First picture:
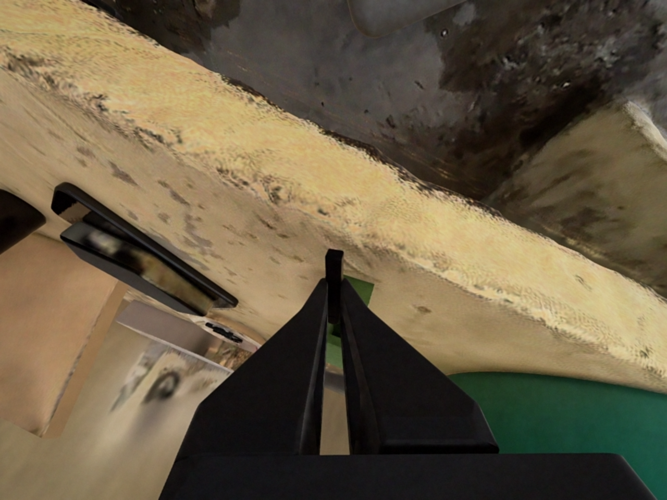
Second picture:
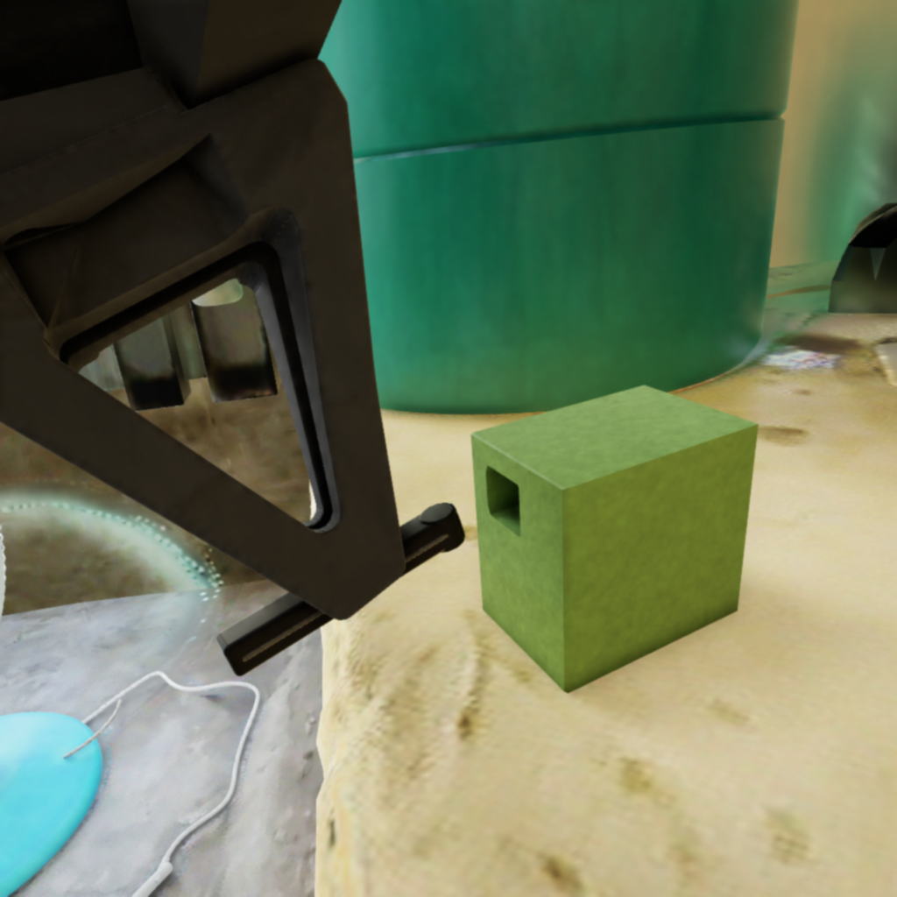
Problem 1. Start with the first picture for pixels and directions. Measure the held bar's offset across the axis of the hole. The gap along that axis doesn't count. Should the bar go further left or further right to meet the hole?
right
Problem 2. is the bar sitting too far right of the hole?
no
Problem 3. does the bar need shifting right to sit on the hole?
yes
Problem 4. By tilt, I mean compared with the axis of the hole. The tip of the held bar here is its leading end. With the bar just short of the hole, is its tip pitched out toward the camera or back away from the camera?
Out toward the camera
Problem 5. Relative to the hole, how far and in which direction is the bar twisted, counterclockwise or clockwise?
It's twisted 6° counterclockwise.
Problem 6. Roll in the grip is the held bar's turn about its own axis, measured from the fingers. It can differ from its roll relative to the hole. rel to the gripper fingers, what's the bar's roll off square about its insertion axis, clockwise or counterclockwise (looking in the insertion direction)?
clockwise
